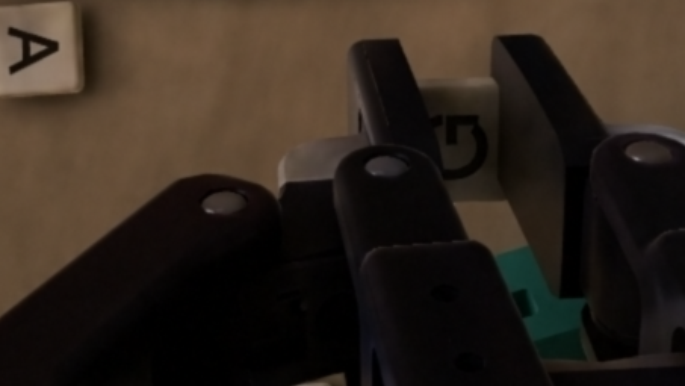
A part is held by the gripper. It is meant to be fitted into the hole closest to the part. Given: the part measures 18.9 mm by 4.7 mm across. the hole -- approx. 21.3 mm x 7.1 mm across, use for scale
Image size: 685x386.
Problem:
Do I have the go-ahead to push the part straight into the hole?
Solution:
Not yet. Swing the part's back end 13 deg left and 4 deg closer to the camera, pivoting on its leading end. Twist it 8 deg counterclockwise, as seen from its back end. Move the part 2.0 mm left. Then guide it straight in.
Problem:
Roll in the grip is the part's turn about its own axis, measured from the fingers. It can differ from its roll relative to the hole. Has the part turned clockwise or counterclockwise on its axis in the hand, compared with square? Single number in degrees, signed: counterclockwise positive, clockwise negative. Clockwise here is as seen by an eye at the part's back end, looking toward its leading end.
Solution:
-6
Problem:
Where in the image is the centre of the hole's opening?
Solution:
[470, 319]
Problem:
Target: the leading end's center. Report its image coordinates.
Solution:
[449, 198]
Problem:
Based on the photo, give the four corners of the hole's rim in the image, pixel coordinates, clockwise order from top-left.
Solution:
[402, 325], [528, 287], [541, 312], [411, 351]
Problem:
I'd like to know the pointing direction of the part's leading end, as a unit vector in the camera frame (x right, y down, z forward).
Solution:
[0.06, 0.97, 0.24]
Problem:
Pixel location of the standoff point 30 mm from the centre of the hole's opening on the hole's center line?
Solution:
[423, 157]
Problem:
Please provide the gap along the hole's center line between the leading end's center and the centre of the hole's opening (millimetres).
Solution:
22.3
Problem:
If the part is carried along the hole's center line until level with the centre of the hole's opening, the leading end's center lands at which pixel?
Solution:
[483, 317]
